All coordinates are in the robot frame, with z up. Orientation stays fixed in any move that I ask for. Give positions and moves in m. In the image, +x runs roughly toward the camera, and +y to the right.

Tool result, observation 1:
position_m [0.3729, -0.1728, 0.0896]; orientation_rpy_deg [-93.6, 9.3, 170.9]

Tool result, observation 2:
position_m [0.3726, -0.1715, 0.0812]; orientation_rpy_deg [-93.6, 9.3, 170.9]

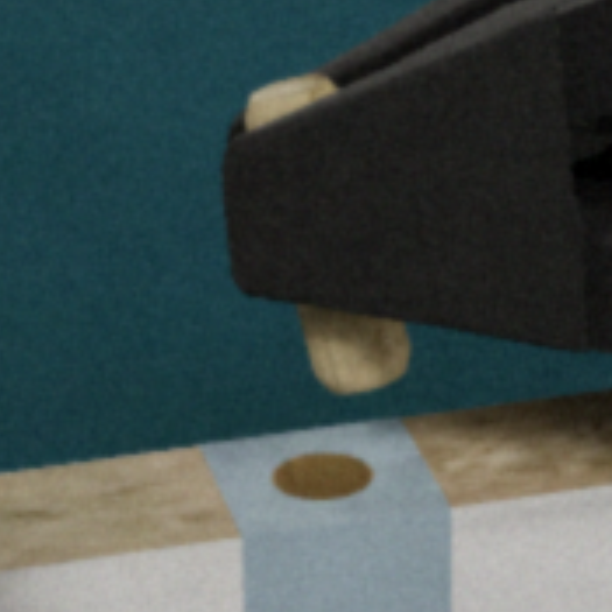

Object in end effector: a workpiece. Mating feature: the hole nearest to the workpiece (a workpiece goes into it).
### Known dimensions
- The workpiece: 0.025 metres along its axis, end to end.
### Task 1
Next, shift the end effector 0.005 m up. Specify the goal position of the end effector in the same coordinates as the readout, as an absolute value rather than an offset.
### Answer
[0.3726, -0.1715, 0.0862]

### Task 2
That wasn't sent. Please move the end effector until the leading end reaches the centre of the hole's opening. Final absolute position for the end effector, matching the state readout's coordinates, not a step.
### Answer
[0.3799, -0.1758, 0.0765]

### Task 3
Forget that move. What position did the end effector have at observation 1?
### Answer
[0.3729, -0.1728, 0.0896]

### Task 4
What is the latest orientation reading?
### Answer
[-93.6, 9.3, 170.9]
